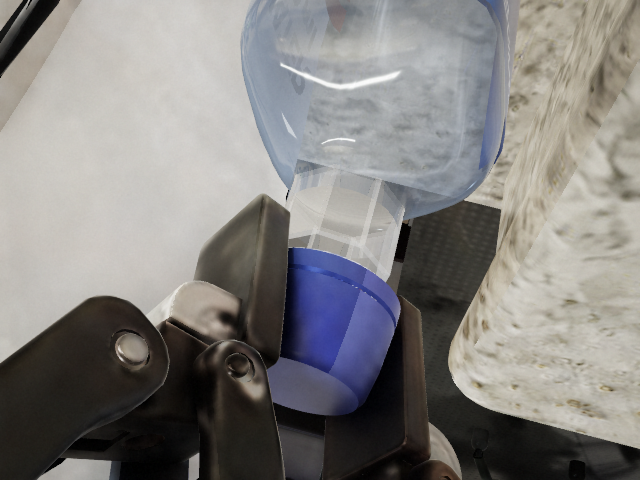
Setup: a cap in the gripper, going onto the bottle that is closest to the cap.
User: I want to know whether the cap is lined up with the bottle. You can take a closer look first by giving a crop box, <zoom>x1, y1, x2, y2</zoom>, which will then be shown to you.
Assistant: <zoom>230, 150, 470, 390</zoom>
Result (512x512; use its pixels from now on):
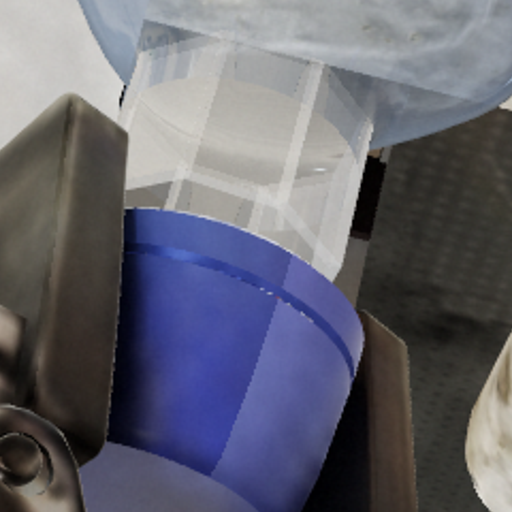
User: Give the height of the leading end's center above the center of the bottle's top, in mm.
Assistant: 5 mm
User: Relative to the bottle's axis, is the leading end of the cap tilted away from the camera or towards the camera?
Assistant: Towards
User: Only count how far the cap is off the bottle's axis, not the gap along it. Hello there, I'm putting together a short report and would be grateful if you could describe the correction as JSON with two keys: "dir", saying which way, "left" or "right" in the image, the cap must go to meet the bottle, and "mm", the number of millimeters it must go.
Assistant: {"dir": "left", "mm": 1}
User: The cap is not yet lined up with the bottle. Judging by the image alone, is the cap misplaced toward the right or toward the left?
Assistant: Toward the right
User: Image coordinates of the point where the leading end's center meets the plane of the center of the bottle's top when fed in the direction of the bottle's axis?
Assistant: x=213, y=255
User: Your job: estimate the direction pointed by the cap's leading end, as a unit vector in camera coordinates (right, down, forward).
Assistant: [0.28, -0.81, 0.52]
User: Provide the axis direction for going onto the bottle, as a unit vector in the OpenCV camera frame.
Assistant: [0.24, -0.79, 0.56]
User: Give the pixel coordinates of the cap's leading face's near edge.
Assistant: x=226, y=213
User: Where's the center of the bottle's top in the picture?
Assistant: x=207, y=253
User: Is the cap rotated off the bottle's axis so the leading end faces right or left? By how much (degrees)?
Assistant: Right, 1.7°
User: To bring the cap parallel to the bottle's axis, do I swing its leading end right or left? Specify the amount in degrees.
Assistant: Left, 1.7°
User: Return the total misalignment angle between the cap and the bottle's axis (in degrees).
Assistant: 3.0°
